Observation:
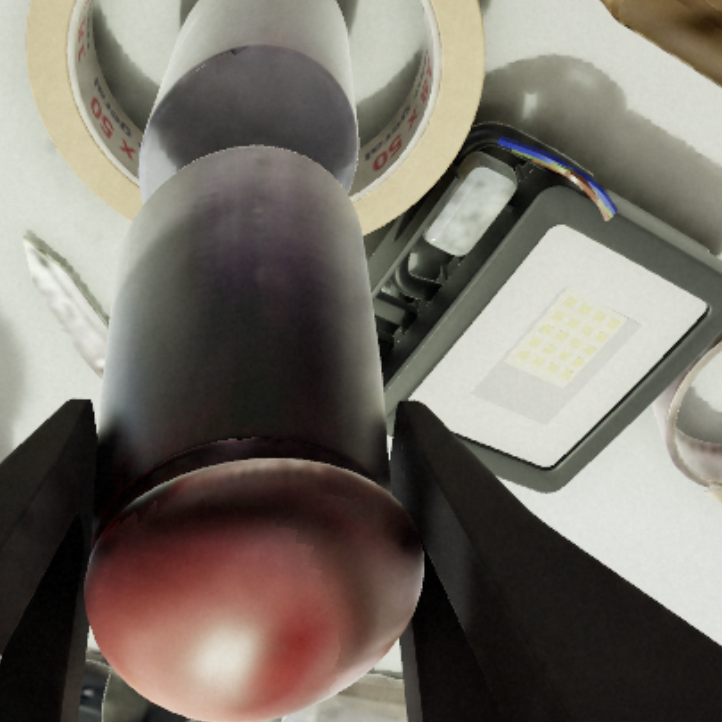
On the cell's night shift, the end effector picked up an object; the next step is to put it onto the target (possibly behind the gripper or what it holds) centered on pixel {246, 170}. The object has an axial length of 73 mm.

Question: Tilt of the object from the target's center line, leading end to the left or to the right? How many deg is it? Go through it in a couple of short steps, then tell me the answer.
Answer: Leading end at (237, 279)
50 mm back along its center line: (238, 509)
If it were straight, that would be at (209, 523)
The difference has a component of 27.3 px to the right
At about 8.15 px/mm, that's 27.3 / 8.15 = 3.3 mm
Its back end leans asin(3.3 / 50) = 4° that way, so its leading end points to the left
So: 4° left
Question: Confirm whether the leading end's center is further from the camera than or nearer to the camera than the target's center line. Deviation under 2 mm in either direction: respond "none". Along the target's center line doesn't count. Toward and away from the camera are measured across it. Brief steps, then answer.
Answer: Leading end at (237, 279), target at (246, 170)
Gap along the axis ≈ 24.1 mm
Pushed straight on, it lands at (247, 200)
Its miss has a component of 29.7 px further from the camera
Scale that way ≈ 4.63 px/mm
Offset = 29.7 / 4.63 = 6.4 mm
So: further
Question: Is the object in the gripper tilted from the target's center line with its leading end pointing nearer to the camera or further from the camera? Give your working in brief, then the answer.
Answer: If it were straight, the object would be seen about 38° from end-on
It's seen about 34° from end-on
Its back end leans 38 - 34 = 4° nearer to the camera, so its leading end points further from the camera
So: further
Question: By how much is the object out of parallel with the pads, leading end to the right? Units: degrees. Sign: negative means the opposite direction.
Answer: -1
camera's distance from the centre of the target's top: 16.7 cm
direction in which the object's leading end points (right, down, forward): [0.00, -0.56, 0.83]
